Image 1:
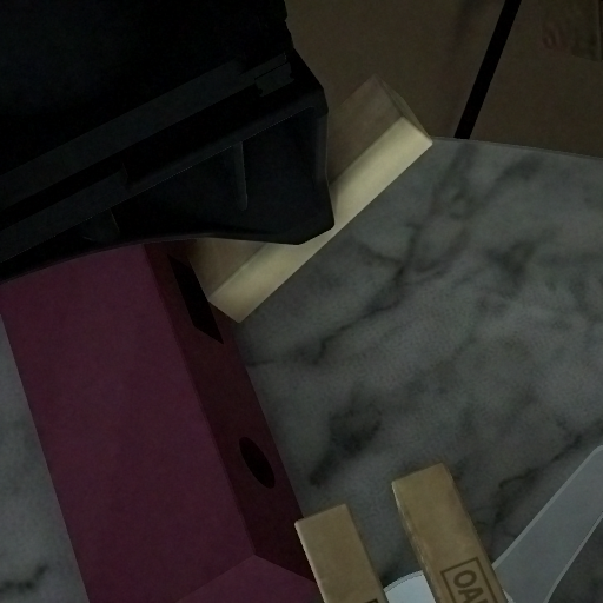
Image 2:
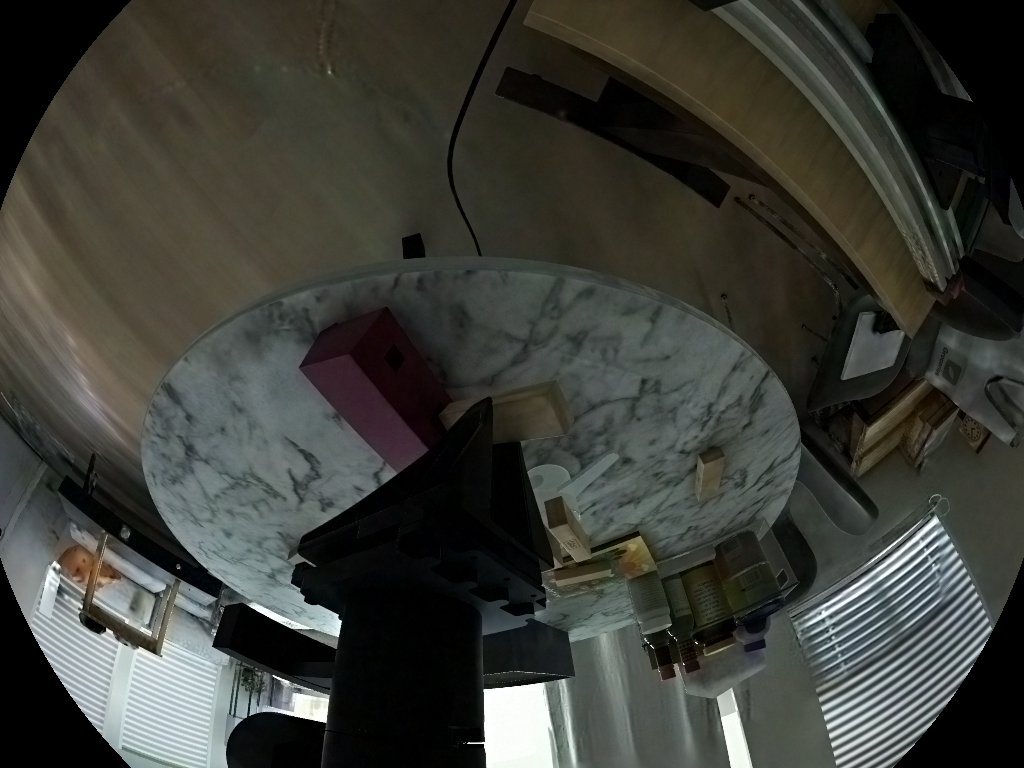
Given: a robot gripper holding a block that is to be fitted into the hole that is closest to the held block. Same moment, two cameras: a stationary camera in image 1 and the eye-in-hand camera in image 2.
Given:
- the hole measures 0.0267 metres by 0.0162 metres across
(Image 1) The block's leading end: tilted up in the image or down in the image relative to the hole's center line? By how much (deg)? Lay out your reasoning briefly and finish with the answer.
Leading end at (211, 288)
50 mm back along its center line: (337, 169)
If it were straight, that would be at (354, 193)
The difference has a component of 29.2 px up in the image
At about 3.6 px/mm, that's 29.2 / 3.6 = 8.1 mm
Its tail end leans asin(8.1 / 50) = 9° that way, so its leading end points down in the image
Answer: Down, 9 degrees

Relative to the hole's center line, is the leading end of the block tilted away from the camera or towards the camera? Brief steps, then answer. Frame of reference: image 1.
If it were straight, the block would be seen about 72° from end-on
It's seen about 75° from end-on
Its tail end leans 75 - 72 = 3° away from the camera, so its leading end points towards the camera
Answer: Towards

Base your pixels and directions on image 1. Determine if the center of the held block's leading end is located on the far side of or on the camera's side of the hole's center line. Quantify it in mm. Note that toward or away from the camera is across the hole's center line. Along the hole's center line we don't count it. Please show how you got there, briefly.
Image 1: leading end at (211, 288), hole at (195, 299)
Image 2: leading end at (453, 425), hole at (446, 425)
Let g be the gap along the axis, d the offset away from image 1's camera, and s the offset downward in image 1
s ≈ -0.1 mm
In image 1 it looks 5.5 mm out along the axis: 0.95 g + 0.32 d = 5.5
In image 2 it looks 0.1 mm across the axis (down is positive): -1.0 d + 0.1 s = 0.1
Solving: g = 5.8 mm, d = -0.1 mm
Answer: Camera's side, 0.1 mm

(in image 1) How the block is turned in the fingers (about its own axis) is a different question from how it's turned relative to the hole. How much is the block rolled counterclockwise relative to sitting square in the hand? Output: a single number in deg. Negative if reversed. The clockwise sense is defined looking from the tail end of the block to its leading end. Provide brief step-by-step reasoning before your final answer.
Across its leading end, its midline runs from (194, 276) to (227, 299)
Square in the fingers, that would run from (196, 279) to (225, 296)
So it's rolled about 13° clockwise
Answer: -13

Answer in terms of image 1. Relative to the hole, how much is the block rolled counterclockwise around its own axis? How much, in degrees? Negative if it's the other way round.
-15

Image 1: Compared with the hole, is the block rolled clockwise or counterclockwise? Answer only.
Clockwise
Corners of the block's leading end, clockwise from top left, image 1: (183, 251), (216, 275), (239, 325), (206, 301)
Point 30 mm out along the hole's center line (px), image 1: (279, 243)
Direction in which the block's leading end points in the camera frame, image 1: [-0.72, 0.66, 0.22]
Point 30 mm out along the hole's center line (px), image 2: (487, 423)
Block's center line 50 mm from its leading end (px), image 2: (519, 414)
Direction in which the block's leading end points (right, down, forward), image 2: [-0.79, 0.18, 0.58]
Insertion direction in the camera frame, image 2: [-0.88, 0.10, 0.46]
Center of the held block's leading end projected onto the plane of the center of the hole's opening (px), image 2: (446, 425)
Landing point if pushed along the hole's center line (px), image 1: (195, 298)
